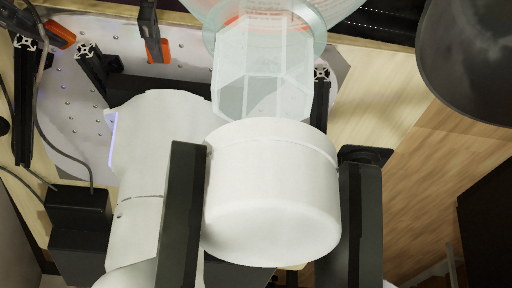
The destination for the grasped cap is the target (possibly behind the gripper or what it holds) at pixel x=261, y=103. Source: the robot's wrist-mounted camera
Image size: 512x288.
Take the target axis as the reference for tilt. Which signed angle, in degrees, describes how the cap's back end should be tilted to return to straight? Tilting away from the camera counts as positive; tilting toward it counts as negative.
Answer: +5°
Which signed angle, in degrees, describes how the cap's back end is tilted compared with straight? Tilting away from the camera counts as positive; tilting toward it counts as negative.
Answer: -5°
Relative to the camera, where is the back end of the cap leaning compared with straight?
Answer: Toward the camera
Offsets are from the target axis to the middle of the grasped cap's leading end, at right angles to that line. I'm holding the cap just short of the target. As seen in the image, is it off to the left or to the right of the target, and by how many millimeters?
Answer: To the right, 2 mm
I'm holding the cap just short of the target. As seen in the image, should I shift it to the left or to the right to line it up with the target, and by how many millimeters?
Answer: To the left, 2 mm
